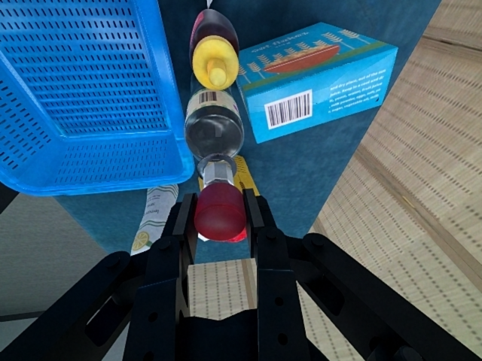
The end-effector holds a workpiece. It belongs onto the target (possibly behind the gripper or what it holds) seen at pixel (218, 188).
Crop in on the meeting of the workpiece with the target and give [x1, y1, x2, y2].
[170, 110, 300, 240]
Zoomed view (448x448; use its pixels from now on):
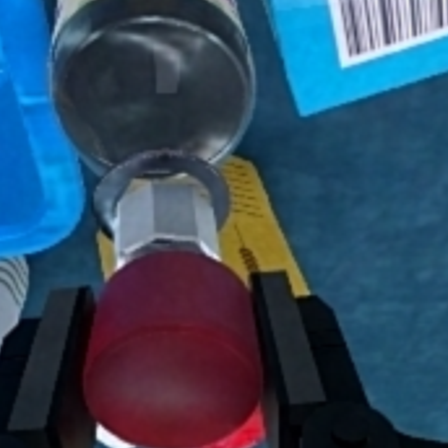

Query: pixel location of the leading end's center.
(175, 316)

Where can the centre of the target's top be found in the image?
(167, 271)

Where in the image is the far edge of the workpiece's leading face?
(179, 375)

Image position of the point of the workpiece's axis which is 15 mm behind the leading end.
(174, 370)

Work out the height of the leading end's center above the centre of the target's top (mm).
22.7

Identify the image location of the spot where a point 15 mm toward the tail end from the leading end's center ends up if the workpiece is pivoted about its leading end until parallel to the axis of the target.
(181, 384)

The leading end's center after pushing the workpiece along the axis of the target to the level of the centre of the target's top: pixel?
(168, 233)

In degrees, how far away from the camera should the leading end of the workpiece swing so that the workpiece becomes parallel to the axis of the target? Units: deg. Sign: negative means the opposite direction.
-14

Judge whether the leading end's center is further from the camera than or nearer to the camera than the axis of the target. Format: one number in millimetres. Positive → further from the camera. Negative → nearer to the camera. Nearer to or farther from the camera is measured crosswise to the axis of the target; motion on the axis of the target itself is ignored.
-11.7

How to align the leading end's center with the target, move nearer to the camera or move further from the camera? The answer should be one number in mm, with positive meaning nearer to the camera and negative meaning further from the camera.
-11.7

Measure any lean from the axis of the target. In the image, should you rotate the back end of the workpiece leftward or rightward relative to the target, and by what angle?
Rightward, 4°

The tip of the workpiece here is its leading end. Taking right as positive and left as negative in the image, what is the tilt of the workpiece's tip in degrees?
4°
